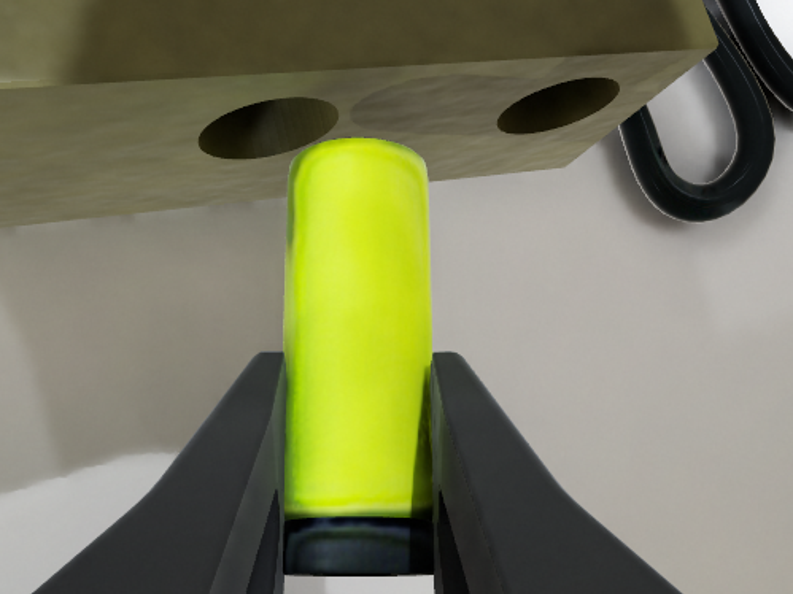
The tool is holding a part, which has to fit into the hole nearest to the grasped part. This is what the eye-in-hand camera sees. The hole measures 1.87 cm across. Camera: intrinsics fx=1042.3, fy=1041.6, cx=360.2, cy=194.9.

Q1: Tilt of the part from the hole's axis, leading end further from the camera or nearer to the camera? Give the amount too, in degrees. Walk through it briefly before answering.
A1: If it were straight, the part would be seen about 70° from end-on
It's seen about 67° from end-on
Its back end leans 70 - 67 = 3° nearer to the camera, so its leading end points further from the camera
So: 3° further
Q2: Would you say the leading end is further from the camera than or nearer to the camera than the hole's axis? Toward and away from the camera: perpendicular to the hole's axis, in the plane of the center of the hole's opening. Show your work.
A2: Leading end at (357, 162), hole at (269, 130)
Gap along the axis ≈ 8.6 mm
Pushed straight in, it lands at (342, 99)
Its miss has a component of 12.5 px nearer to the camera
Scale that way ≈ 3.03 px/mm
Offset = 12.5 / 3.03 = 4.1 mm
So: nearer
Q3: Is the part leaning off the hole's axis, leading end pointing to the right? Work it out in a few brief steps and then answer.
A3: Leading end at (357, 162)
30 mm back along its center line: (357, 404)
If it were straight, that would be at (418, 399)
The difference has a component of 60.3 px to the left
At about 8.73 px/mm, that's 60.3 / 8.73 = 6.9 mm
Its back end leans asin(6.9 / 30) = 13° that way, so its leading end points to the right
So: yes
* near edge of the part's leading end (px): (354, 133)
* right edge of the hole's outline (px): (338, 113)
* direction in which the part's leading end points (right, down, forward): [0.00, -0.93, 0.36]
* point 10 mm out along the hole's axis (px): (285, 201)
